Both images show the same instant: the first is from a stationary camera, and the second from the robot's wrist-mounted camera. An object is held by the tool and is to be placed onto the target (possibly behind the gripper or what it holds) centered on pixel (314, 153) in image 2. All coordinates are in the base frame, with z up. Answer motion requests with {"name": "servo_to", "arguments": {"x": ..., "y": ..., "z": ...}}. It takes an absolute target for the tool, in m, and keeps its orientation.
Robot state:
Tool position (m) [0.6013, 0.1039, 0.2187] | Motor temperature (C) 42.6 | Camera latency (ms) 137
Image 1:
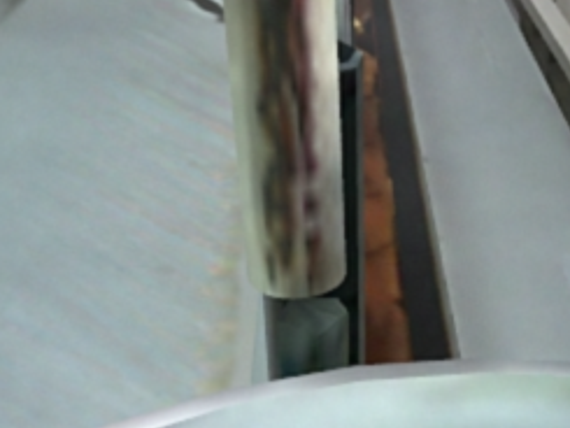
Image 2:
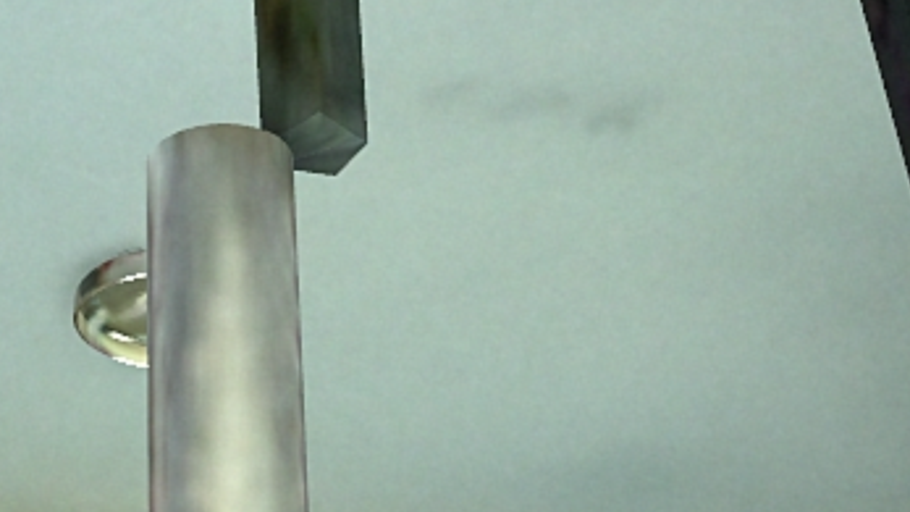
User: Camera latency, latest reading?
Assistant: 137 ms
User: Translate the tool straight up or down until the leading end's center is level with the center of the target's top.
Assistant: {"name": "servo_to", "arguments": {"x": 0.6013, "y": 0.1039, "z": 0.2178}}
